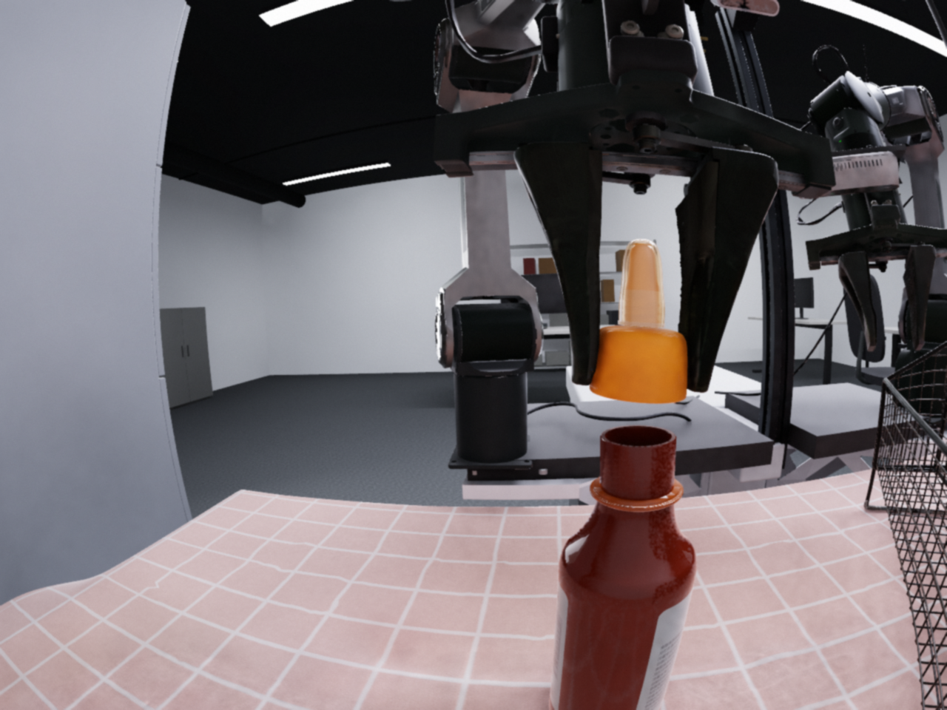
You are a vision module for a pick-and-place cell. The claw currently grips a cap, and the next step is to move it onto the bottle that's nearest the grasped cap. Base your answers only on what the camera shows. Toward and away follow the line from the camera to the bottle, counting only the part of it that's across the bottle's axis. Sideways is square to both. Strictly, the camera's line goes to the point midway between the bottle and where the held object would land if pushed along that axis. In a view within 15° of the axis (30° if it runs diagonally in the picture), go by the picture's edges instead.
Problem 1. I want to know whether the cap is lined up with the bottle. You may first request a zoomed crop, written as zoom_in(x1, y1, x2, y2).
zoom_in(460, 200, 830, 570)
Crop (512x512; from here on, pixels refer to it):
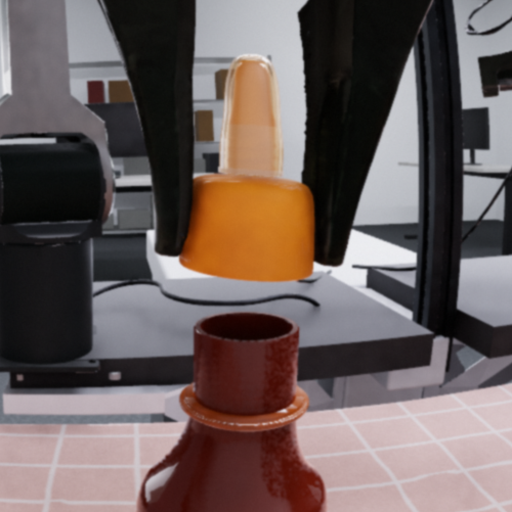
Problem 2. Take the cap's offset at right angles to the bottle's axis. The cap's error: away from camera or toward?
Away from the camera.
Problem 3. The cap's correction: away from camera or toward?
Toward the camera.
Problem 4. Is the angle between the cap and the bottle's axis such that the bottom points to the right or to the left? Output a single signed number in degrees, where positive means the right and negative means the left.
-5
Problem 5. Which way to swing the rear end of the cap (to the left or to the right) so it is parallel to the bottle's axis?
left
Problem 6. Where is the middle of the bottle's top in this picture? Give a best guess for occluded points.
x=246, y=325
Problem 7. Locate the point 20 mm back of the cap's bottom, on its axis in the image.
x=252, y=182
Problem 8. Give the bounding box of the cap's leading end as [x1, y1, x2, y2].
[178, 255, 312, 282]
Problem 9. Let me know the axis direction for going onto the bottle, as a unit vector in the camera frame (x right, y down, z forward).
[0.05, 0.99, 0.11]
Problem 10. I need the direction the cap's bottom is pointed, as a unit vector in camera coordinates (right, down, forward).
[-0.03, 0.99, 0.11]
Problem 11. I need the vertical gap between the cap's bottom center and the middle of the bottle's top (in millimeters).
12.6
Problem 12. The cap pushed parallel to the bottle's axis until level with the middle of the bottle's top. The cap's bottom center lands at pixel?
x=244, y=319
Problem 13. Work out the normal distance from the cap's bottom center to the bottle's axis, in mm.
5.3
